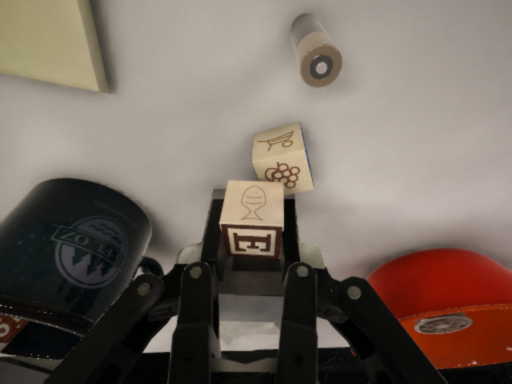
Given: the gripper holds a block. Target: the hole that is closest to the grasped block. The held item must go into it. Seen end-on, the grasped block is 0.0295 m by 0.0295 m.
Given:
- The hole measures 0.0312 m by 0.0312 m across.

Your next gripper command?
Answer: It's lined up and straight, so slide it straight in.
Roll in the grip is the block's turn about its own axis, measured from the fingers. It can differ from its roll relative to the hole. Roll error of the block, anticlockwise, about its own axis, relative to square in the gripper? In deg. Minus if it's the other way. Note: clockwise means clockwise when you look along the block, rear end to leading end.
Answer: -2
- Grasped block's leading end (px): (254, 235)
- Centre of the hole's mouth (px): (255, 247)
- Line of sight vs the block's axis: 35°
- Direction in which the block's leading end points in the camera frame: [0.01, 0.70, 0.71]
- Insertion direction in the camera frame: [0.02, 0.72, 0.70]
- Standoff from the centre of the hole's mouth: 11.4 mm
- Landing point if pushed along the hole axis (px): (255, 246)
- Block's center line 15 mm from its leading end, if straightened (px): (253, 218)
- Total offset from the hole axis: 0.7 mm
